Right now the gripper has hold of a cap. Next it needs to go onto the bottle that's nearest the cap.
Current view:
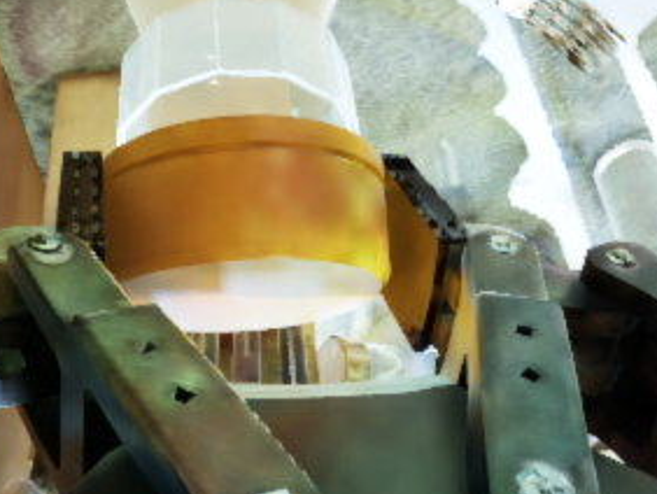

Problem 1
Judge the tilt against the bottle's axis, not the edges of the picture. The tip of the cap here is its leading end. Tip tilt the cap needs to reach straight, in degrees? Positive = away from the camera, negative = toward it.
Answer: +15.5°

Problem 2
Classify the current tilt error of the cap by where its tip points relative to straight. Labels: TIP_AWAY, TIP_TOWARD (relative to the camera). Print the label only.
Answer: TIP_TOWARD

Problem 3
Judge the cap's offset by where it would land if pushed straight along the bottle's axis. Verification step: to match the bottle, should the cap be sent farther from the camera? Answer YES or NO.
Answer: YES
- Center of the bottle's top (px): (237, 157)
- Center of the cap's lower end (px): (237, 177)
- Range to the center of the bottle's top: 17.2 cm
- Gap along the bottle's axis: 7.1 mm
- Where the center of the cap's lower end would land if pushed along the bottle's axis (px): (236, 149)
